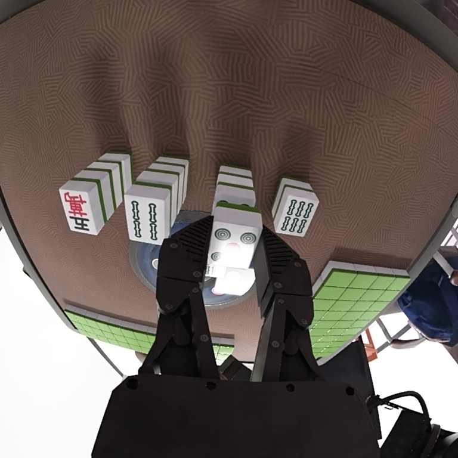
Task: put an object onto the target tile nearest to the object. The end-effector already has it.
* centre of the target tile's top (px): [231, 219]
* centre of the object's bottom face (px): [233, 227]
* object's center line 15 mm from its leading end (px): [233, 239]
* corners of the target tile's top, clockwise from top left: [215, 192], [256, 199], [244, 242], [208, 236]
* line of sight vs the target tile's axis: 35°
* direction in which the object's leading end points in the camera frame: [0.05, -0.65, 0.76]
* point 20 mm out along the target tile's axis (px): [230, 232]
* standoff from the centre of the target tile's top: 16 mm
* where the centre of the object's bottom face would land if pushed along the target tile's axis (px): [234, 217]
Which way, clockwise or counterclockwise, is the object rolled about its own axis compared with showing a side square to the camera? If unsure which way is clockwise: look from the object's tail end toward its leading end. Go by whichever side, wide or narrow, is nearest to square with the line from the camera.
clockwise
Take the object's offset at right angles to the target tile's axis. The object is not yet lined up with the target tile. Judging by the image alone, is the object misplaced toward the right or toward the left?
Toward the right
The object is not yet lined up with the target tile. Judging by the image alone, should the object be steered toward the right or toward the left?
Toward the left
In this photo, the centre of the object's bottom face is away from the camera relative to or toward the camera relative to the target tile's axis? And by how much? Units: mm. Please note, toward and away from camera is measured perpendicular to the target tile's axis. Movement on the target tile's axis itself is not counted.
toward, 3 mm
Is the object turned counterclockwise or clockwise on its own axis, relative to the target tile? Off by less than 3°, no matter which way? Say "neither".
neither
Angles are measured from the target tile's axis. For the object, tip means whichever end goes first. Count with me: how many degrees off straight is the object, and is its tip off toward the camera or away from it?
3 degrees, toward the camera.
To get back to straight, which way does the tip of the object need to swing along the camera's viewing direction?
Away from the camera
